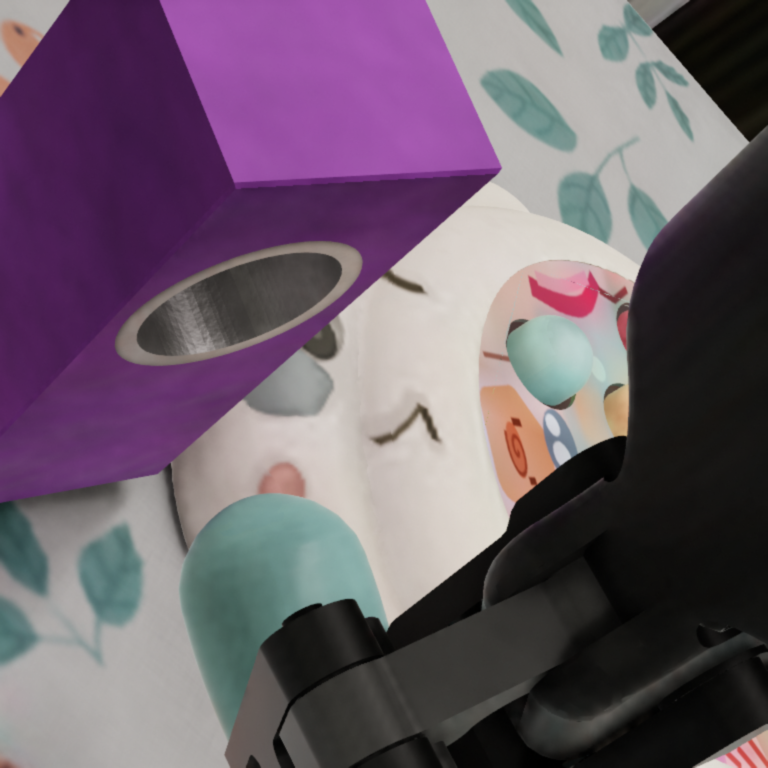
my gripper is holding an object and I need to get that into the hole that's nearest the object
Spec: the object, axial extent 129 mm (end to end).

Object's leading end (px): (247, 497)
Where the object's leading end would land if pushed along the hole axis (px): (180, 327)
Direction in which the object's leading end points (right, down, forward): [-0.31, -0.94, 0.16]
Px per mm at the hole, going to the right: 5.7
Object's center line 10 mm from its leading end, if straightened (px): (268, 551)
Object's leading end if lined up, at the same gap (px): (308, 474)
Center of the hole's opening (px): (240, 305)
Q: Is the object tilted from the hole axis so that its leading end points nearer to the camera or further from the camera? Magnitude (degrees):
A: 6° nearer
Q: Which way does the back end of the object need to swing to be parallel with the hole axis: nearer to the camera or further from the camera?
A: Nearer
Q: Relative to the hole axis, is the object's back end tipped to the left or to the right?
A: Left
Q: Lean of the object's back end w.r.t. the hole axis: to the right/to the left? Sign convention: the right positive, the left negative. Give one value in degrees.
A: -4
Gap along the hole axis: 33.0 mm
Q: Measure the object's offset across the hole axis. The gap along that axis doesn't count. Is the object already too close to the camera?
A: Yes
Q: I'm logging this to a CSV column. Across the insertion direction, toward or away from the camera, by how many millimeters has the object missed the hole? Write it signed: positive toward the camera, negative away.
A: 1.1
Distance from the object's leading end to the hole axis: 11.2 mm
